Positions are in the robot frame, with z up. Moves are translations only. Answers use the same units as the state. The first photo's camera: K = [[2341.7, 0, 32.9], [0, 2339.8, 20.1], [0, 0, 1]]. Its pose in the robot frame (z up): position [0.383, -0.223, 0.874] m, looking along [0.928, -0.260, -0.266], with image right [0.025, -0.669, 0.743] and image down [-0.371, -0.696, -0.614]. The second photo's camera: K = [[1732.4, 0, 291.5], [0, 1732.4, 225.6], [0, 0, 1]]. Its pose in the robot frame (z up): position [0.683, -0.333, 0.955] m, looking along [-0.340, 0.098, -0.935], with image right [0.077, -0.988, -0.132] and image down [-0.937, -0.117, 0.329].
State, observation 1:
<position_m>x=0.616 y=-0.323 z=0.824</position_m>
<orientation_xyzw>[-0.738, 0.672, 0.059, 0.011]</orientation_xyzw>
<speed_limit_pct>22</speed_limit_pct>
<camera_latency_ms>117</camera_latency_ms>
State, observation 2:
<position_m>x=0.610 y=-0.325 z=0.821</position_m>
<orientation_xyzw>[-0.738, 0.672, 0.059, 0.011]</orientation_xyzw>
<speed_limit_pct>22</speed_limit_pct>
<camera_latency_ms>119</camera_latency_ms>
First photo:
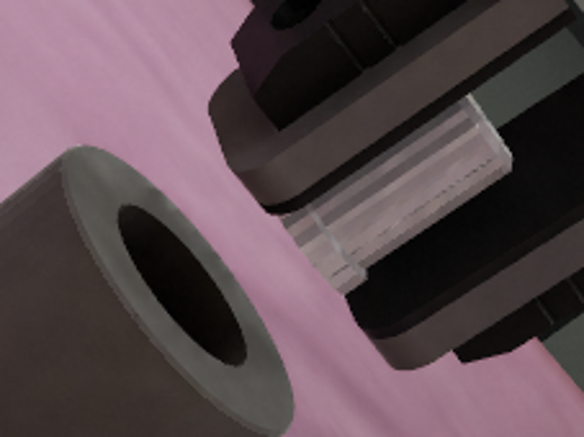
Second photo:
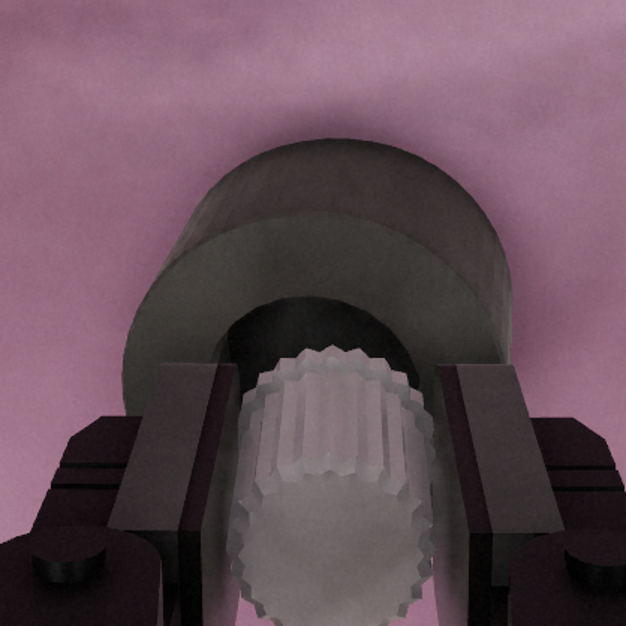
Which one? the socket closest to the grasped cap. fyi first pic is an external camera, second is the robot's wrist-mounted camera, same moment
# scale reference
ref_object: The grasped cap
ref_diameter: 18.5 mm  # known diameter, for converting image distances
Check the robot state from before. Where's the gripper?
x=0.610 y=-0.325 z=0.821

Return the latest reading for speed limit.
22%

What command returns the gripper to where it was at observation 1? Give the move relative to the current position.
x=0.006 y=0.002 z=0.003

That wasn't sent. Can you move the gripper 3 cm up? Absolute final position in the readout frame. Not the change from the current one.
x=0.610 y=-0.325 z=0.851
